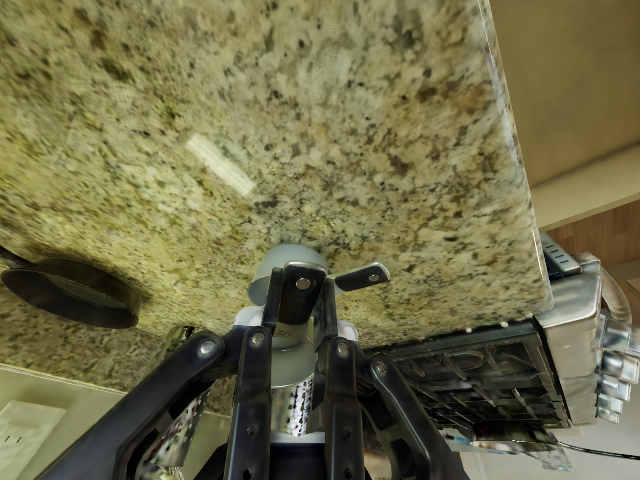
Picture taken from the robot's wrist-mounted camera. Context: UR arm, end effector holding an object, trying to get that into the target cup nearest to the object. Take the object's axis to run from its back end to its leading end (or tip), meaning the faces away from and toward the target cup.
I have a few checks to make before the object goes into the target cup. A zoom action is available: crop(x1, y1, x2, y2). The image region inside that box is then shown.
crop(180, 230, 370, 420)
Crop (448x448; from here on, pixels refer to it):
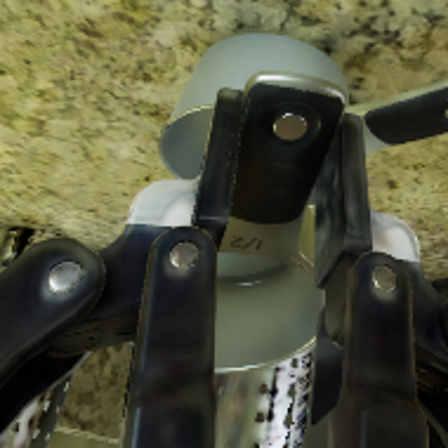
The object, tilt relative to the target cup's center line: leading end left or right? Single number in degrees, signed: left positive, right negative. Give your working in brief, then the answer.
Leading end at (232, 230)
30 mm back along its center line: (224, 306)
If it were straight, that would be at (213, 314)
The difference has a component of 9.0 px right
At about 2.9 px/mm, that's 9.0 / 2.9 = 3.1 mm
Its back end leans asin(3.1 / 30) = 6° that way, so its leading end points left
=> +6
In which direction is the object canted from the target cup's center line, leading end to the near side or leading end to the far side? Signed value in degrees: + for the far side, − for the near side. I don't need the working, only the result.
+14
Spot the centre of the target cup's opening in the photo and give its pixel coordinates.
(255, 164)
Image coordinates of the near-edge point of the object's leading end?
(242, 171)
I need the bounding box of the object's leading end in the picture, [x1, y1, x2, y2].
[145, 171, 315, 281]
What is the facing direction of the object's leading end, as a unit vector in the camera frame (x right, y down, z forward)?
[-0.08, -0.51, 0.86]
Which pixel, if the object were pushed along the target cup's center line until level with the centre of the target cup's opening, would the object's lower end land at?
(248, 161)
